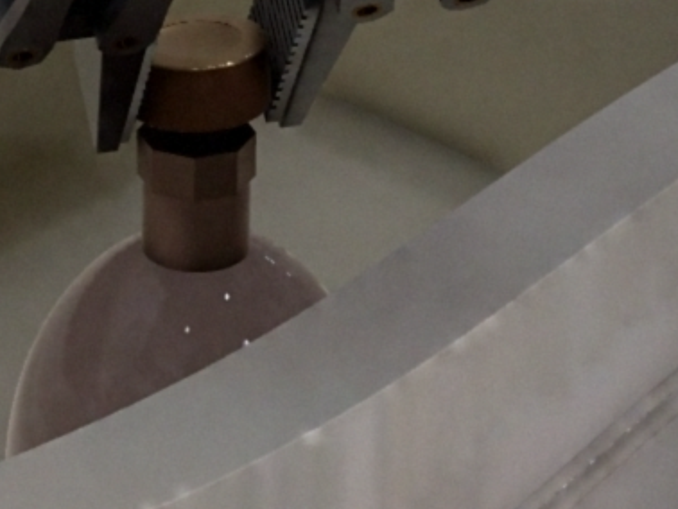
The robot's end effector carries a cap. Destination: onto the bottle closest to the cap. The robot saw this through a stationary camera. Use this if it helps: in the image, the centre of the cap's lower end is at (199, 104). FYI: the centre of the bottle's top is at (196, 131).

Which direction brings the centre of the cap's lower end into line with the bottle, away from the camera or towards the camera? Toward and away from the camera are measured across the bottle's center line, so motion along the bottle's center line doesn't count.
towards

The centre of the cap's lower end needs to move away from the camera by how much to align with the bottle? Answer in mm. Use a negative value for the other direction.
-5.1

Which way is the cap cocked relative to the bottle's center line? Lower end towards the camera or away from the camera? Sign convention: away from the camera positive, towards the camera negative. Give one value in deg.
-4

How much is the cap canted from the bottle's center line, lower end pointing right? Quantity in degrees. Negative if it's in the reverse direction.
3

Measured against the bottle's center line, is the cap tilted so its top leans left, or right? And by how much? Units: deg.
left, 3°

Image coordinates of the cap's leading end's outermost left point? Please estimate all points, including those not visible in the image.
(127, 107)

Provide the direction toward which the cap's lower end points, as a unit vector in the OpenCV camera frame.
[0.05, 0.92, 0.40]

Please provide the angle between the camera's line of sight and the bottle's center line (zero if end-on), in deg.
63°

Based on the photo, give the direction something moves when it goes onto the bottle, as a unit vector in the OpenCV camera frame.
[0.00, 0.89, 0.45]

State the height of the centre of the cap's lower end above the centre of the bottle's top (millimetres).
3.4 mm

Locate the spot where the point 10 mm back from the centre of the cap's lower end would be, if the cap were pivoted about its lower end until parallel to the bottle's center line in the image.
(199, 60)

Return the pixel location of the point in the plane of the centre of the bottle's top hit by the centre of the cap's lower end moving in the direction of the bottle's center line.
(199, 119)

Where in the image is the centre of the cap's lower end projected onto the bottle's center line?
(196, 116)

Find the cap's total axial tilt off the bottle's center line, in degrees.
4°
